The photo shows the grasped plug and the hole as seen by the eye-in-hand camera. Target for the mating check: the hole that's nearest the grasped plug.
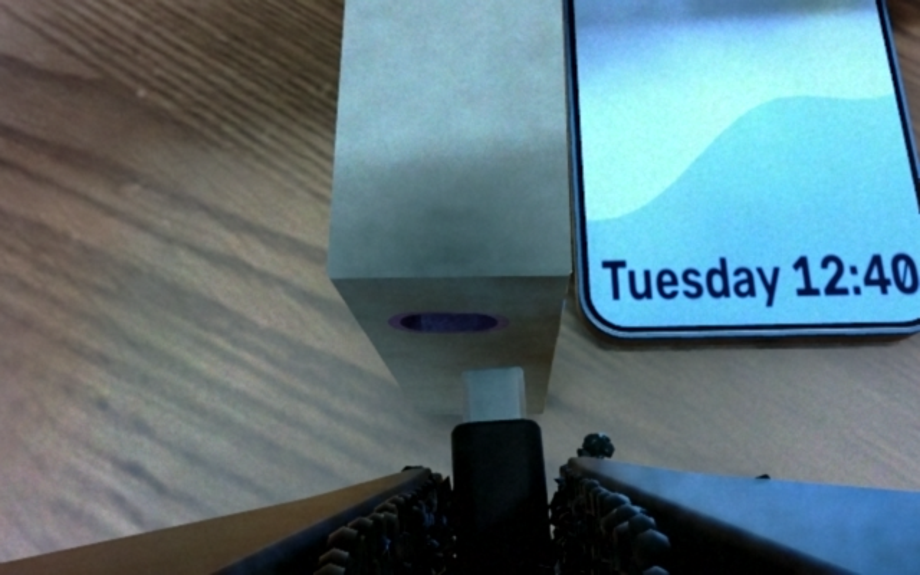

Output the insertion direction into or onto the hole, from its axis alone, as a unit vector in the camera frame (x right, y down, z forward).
[0.01, -0.94, 0.33]
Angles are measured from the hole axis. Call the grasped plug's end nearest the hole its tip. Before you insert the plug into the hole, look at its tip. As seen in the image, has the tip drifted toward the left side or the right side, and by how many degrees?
The left side, 3 degrees
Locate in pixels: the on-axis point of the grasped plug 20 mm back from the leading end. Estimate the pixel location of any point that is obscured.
[502, 524]
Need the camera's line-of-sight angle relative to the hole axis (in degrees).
73 degrees
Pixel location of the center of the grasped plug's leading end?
[491, 370]
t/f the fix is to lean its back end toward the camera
false
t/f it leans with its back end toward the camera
true
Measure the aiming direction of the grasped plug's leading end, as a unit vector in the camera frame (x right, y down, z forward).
[-0.05, -0.91, 0.42]
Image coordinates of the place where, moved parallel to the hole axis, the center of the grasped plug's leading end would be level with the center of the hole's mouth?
[491, 329]
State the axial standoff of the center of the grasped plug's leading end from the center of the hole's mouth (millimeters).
5.7 mm
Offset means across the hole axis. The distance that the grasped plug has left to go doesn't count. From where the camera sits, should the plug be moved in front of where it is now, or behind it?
in front
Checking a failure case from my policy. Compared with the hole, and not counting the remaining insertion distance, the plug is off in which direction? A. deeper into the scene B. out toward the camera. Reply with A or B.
A
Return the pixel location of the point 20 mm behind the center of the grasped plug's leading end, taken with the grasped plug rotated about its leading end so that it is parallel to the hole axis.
[492, 526]
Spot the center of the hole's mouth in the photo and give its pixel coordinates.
[448, 322]
